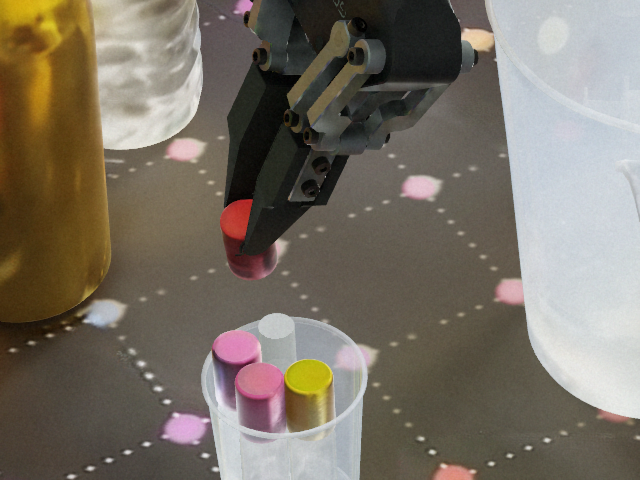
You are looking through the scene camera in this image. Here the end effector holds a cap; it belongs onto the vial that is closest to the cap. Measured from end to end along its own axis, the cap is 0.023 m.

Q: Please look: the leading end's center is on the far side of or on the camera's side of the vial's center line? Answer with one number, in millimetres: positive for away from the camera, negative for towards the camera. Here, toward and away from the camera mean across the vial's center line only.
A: -2

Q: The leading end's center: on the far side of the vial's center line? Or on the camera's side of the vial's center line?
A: Camera's side

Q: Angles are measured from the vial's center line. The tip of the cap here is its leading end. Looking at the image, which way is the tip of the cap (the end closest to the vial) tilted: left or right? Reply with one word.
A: right

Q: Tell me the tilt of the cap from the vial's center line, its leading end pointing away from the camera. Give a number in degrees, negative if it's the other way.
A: 9.7

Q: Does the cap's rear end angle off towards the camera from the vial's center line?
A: Yes

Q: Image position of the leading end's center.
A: [253, 260]

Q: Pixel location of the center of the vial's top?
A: [276, 325]

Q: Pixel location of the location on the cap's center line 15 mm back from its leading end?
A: [247, 233]

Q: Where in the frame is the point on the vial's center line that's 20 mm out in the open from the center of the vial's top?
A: [273, 284]

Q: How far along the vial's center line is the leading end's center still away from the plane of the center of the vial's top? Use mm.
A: 34 mm

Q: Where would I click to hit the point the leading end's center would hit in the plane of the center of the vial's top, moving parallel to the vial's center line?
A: [258, 331]

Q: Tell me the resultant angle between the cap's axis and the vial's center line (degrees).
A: 10.9
